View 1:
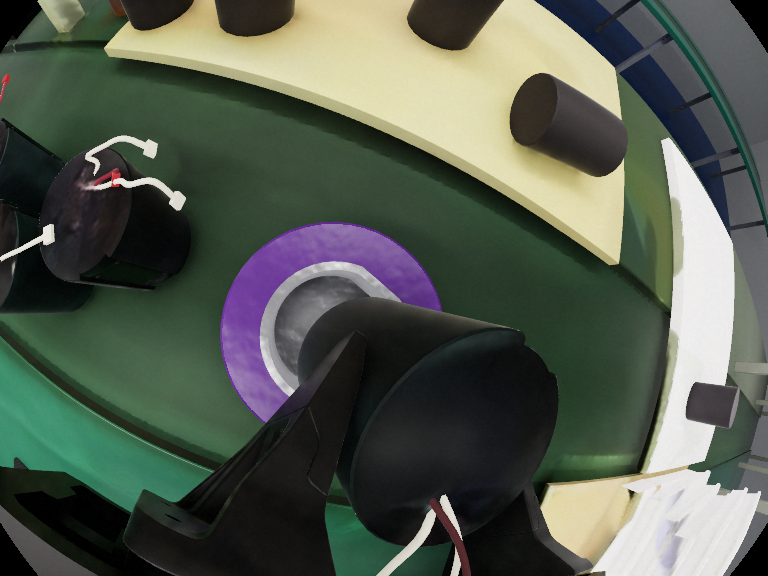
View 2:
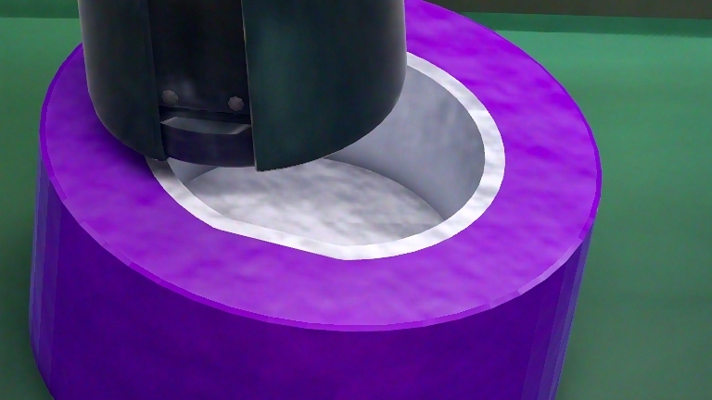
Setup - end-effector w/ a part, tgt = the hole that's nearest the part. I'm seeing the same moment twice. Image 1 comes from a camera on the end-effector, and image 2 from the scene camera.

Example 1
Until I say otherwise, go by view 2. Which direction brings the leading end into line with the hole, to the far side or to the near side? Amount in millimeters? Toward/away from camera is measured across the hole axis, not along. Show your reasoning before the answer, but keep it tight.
Leading end at [248, 83], hole at [323, 139]
Gap along the axis ≈ 10.2 mm
Pushed straight in, it lands at [244, 116]
Its miss has a component of 12.7 px to the far side
Scale that way ≈ 2.51 px/mm
Offset = 12.7 / 2.51 = 5.1 mm
Answer: Near side, 5.1 mm
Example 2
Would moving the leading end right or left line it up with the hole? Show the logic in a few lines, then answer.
Leading end at [248, 83], hole at [323, 139]
Gap along the axis ≈ 10.2 mm
Pushed straight in, it lands at [244, 116]
Its miss has a component of 80.7 px left
Scale that way ≈ 4.11 px/mm
Offset = 80.7 / 4.11 = 19.6 mm
Answer: Right
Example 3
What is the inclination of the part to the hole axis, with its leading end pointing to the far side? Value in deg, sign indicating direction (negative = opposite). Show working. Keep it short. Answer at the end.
Leading end at [248, 83]
20 mm back along its center line: [242, 14]
If it were straight, that would be at [256, 16]
The difference has a component of 1.2 px to the far side
At about 2.45 px/mm, that's 1.2 / 2.45 = 0.5 mm
Its tail end leans asin(0.5 / 20) = 1° that way, so its leading end points to the near side
Answer: -1
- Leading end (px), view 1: [365, 364]
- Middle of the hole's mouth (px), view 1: [336, 338]
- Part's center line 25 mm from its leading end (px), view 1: [382, 379]
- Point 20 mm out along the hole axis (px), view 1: [340, 342]
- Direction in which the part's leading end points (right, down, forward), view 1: [-0.38, -0.05, 0.92]
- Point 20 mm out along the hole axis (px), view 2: [332, 73]
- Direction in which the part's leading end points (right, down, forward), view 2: [0.04, 0.79, 0.61]
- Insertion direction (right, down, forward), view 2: [-0.12, 0.77, 0.63]
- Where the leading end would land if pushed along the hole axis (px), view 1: [361, 361]
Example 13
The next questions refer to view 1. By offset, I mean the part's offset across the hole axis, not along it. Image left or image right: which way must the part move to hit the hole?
Image left
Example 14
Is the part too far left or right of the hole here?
right
